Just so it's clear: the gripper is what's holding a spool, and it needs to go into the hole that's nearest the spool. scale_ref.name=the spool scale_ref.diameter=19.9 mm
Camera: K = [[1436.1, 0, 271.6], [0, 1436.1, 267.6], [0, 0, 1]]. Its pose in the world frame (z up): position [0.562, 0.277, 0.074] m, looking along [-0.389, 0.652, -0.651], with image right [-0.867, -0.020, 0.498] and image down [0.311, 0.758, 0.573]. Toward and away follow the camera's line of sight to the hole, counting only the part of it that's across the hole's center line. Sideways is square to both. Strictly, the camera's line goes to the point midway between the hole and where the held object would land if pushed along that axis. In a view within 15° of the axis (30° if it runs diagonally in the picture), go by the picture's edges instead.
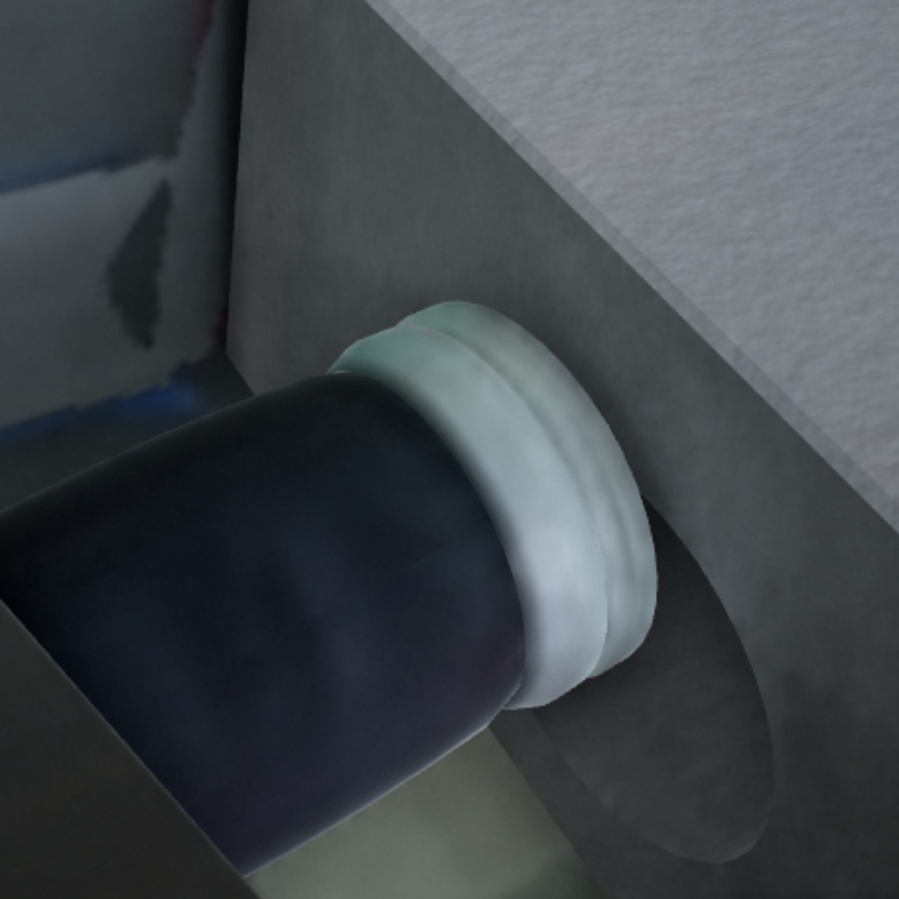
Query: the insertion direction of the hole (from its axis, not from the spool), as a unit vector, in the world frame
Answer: [-1.00, 0.00, 0.00]
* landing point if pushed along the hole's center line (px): (543, 469)
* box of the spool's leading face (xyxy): [405, 296, 666, 660]
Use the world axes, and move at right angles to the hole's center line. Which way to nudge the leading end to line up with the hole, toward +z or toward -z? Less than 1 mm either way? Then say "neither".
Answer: +z
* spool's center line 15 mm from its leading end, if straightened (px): (268, 596)
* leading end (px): (522, 479)
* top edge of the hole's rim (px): (496, 443)
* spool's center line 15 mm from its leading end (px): (276, 607)
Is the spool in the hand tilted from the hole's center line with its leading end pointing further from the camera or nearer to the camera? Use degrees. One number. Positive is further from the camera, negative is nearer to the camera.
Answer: 1
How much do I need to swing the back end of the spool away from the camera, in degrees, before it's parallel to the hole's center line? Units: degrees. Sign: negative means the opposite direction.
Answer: 1
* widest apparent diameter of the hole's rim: 479 px
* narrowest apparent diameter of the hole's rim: 219 px
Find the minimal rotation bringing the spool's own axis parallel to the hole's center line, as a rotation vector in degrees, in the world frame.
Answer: [0, 3, 0]
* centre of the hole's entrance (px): (602, 644)
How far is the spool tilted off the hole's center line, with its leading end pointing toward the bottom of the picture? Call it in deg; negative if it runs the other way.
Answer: -3
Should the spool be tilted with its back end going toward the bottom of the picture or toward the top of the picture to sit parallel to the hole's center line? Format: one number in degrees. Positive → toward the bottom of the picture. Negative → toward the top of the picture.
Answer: -3
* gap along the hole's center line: 1 mm
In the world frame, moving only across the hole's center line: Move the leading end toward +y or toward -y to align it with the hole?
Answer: +y
